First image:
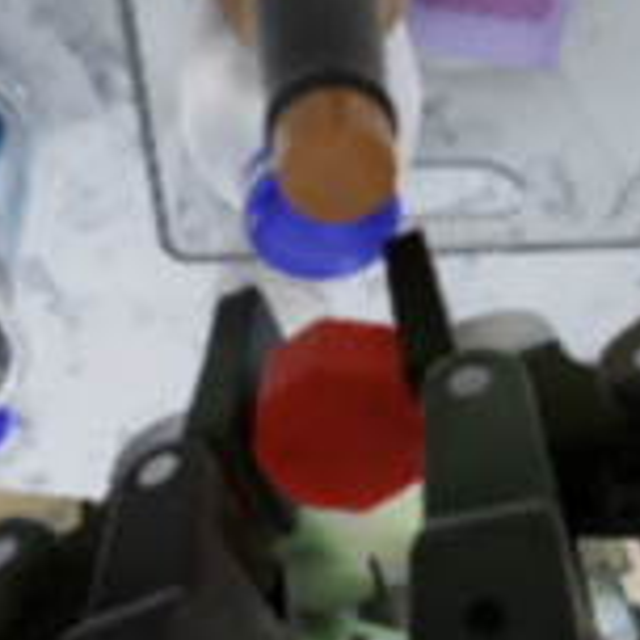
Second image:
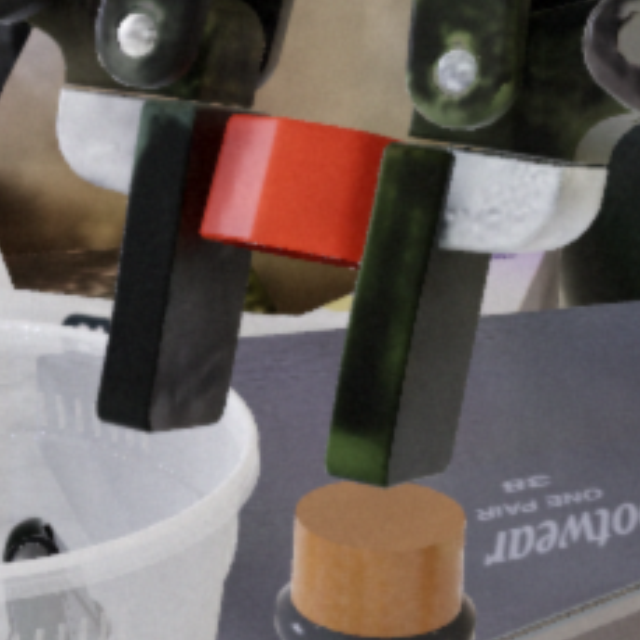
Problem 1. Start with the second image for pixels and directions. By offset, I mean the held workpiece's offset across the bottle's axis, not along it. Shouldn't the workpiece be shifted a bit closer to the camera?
No
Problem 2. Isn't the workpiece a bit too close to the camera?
Yes
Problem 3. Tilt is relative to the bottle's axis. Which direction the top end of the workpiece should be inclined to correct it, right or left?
It should be inclined to the left.
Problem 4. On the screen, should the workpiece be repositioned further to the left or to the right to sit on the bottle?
It should be repositioned further to the right.
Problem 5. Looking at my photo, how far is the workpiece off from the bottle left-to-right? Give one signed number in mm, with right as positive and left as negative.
-10 mm
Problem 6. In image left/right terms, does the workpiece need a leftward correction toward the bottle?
No
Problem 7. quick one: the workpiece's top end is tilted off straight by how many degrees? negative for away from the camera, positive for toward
-22°
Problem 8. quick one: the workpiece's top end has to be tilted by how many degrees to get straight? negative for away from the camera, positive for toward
+22°
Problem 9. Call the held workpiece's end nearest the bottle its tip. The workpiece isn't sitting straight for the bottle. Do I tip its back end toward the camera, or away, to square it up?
Toward
